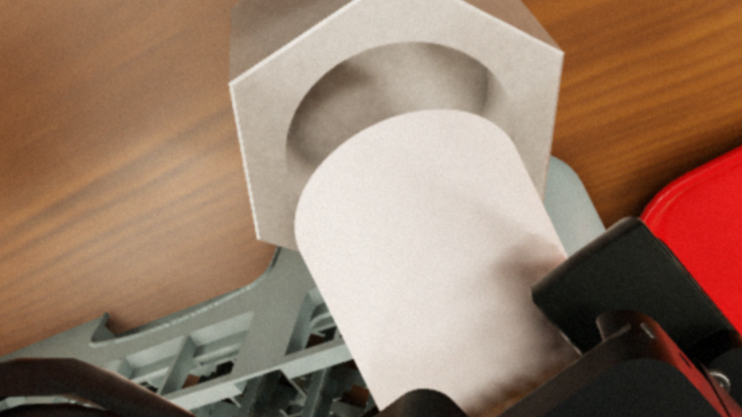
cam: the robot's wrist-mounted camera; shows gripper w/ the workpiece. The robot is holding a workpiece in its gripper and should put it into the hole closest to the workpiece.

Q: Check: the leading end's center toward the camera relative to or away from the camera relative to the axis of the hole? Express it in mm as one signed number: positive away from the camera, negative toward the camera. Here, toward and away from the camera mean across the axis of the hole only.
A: 5.6
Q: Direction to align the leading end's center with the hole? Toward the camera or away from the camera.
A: Toward
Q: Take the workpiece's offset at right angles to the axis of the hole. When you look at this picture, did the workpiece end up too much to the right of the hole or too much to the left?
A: left
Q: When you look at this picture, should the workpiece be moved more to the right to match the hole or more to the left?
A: right
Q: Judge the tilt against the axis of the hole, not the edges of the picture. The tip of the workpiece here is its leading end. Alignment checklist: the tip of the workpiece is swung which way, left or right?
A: left
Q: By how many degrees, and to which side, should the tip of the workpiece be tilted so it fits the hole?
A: 6.2° to the right
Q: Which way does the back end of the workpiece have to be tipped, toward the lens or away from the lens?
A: Toward the lens
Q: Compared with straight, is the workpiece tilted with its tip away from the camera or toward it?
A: It's tilted with its tip toward the camera.
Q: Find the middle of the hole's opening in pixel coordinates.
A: [403, 151]
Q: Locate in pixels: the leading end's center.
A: [411, 207]
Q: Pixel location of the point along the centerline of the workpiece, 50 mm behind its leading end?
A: [469, 326]
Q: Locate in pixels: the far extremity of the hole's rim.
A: [430, 235]
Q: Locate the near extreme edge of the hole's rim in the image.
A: [370, 48]
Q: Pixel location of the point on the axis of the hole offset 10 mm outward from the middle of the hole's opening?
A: [408, 167]
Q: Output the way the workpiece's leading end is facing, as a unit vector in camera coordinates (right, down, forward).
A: [-0.32, -0.67, 0.67]
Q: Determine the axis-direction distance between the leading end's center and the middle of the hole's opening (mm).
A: 23.6 mm
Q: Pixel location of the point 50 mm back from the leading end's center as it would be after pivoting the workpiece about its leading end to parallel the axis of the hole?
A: [445, 318]
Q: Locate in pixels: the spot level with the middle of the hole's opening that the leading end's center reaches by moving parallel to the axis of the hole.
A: [398, 167]
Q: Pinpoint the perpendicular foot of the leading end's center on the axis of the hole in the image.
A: [416, 191]
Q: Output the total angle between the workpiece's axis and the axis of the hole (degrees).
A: 10.1 deg
